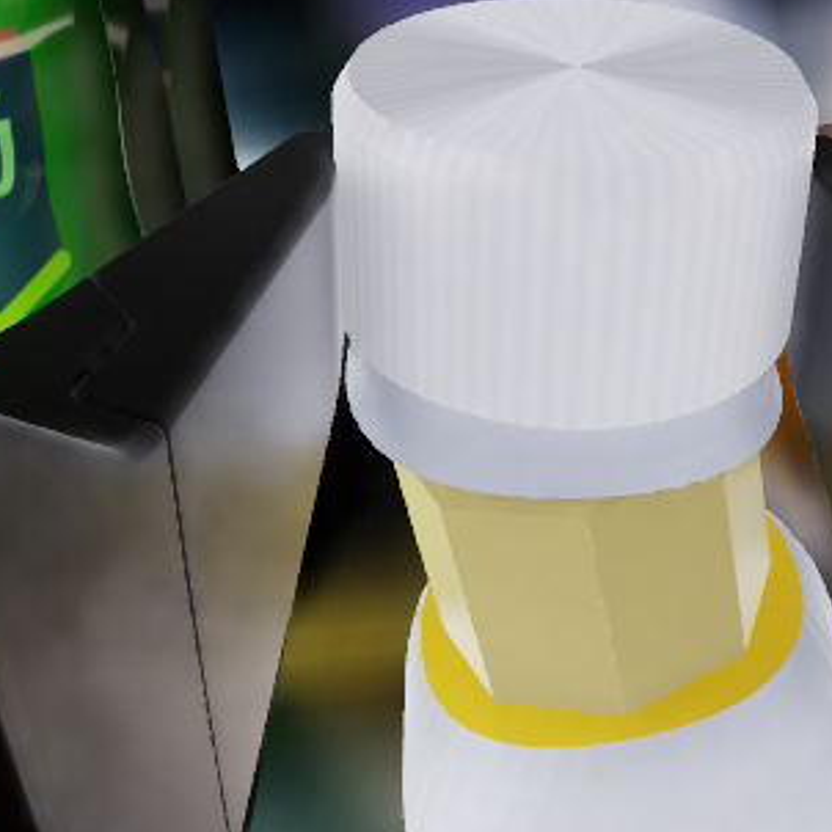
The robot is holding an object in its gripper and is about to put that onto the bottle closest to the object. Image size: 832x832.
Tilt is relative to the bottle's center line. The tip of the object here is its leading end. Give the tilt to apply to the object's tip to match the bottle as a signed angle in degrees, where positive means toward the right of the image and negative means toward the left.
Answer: +12°
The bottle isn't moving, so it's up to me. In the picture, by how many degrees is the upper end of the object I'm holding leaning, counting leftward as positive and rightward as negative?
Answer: -12°
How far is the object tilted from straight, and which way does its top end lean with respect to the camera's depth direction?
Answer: 2 degrees, top end toward the camera
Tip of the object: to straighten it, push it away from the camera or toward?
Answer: Toward
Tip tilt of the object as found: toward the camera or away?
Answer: As found, the tip is tilted 2° away from the camera.
